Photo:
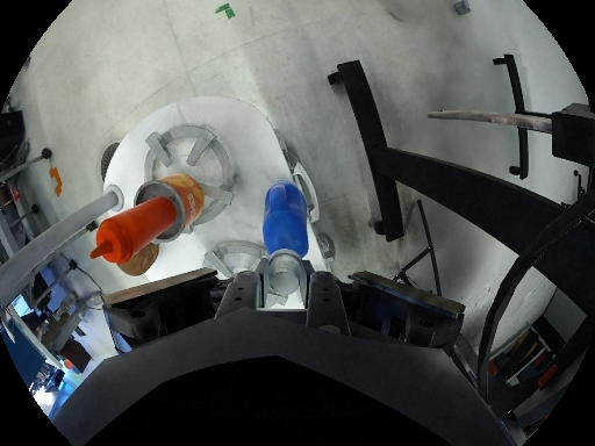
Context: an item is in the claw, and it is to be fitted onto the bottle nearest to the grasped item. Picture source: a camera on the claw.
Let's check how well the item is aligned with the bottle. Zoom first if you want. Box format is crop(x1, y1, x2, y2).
crop(250, 200, 370, 320)
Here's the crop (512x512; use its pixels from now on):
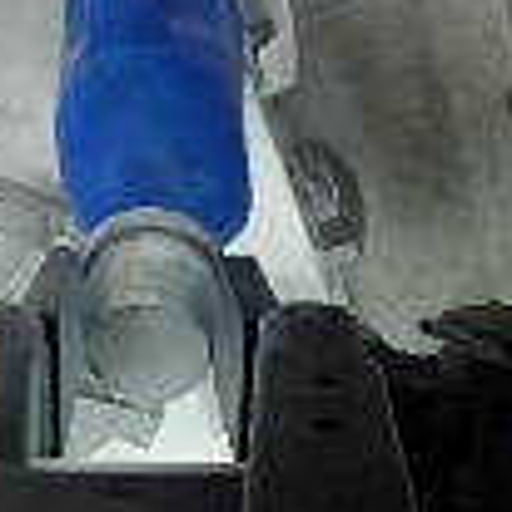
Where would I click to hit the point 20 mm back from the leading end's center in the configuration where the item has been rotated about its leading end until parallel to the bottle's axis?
(151, 346)
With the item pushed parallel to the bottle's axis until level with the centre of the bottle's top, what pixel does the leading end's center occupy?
(151, 203)
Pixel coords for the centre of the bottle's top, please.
(151, 202)
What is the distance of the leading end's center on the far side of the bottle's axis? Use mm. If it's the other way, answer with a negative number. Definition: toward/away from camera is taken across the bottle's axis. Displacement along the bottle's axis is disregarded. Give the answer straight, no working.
0
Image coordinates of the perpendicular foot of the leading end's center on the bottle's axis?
(151, 271)
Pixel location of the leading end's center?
(151, 272)
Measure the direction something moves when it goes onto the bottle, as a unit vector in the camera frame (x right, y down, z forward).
[-0.05, -0.41, 0.91]
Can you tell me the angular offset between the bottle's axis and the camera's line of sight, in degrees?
30°
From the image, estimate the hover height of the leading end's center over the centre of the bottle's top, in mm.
23 mm
